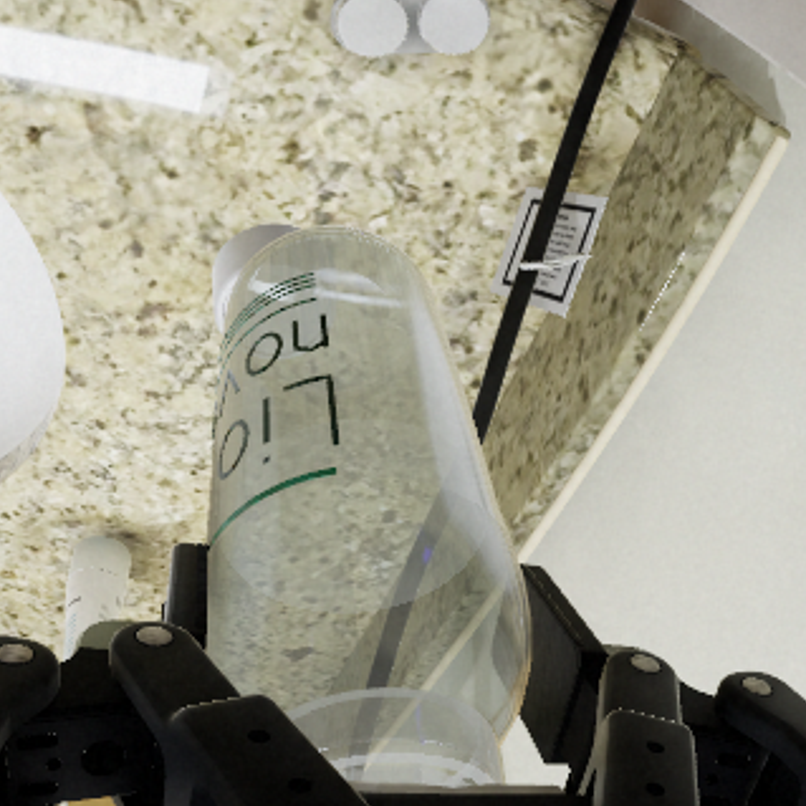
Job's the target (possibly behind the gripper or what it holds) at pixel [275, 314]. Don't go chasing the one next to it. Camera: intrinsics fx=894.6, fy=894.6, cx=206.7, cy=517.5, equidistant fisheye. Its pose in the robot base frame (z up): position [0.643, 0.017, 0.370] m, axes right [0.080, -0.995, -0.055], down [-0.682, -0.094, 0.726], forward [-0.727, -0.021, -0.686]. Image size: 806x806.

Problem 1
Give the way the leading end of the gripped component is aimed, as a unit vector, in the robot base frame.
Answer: [-0.03, 0.01, -1.00]
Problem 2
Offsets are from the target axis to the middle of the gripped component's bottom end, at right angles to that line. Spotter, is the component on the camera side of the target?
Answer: Yes
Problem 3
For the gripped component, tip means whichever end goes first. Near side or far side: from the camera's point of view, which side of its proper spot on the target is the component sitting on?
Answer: Near side
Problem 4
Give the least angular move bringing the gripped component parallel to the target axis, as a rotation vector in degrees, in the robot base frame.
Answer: [0, -2, 0]
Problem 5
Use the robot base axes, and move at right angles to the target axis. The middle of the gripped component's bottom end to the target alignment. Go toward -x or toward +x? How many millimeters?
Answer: -x, 6.1 mm
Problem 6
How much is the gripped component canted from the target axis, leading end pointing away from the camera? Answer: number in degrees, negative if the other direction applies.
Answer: 1.6
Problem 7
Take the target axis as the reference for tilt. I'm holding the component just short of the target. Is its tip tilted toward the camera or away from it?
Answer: Away from the camera.
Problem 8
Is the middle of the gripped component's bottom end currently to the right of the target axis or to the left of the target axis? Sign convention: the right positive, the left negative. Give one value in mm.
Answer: 14.9
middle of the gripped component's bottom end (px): [330, 313]
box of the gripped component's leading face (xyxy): [228, 222, 430, 394]
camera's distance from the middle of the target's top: 24.9 cm
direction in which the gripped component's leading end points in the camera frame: [0.04, -0.71, 0.71]
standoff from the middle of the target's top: 5.8 mm
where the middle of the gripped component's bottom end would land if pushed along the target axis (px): [328, 301]
